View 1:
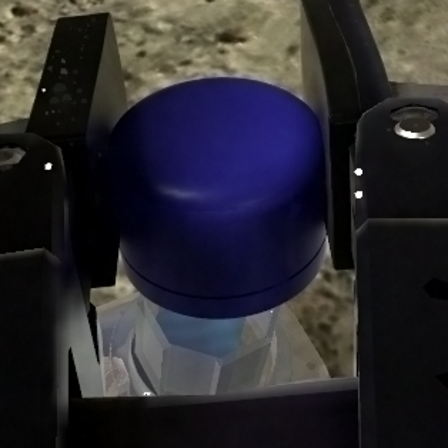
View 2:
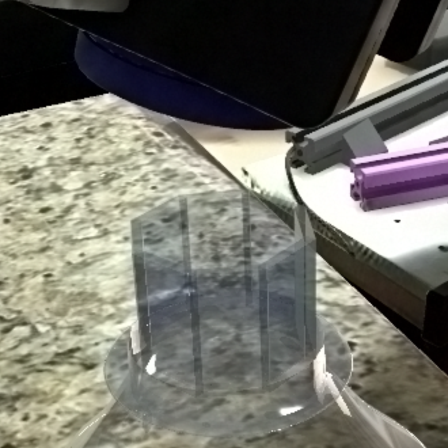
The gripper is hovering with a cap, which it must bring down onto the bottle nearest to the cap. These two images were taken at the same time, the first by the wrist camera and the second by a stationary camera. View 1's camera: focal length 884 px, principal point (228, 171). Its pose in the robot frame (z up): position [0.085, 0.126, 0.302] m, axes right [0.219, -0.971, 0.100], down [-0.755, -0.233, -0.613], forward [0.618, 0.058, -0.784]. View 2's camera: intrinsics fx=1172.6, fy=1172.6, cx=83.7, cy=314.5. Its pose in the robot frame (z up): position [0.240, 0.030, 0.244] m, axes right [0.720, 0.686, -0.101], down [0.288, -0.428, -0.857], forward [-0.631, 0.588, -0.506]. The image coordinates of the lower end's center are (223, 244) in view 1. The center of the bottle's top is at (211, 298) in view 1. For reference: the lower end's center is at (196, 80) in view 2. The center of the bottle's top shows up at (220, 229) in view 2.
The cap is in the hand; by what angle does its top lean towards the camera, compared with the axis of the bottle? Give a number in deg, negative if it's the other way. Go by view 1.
-13
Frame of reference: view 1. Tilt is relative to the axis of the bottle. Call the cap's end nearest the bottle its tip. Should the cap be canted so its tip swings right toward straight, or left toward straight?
Left
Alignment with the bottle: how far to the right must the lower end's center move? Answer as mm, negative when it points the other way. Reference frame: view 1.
-0.4
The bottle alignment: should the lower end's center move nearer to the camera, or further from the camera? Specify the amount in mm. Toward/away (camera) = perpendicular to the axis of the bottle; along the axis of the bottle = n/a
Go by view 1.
2.1 mm further
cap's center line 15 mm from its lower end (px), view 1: (217, 160)
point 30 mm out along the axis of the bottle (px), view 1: (230, 186)
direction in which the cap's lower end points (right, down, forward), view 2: [-0.19, 0.85, 0.49]
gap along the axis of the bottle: 19.2 mm
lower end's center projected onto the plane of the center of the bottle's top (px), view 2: (204, 227)
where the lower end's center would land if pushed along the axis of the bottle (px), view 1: (212, 310)
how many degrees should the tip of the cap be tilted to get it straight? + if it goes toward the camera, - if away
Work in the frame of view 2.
-2°
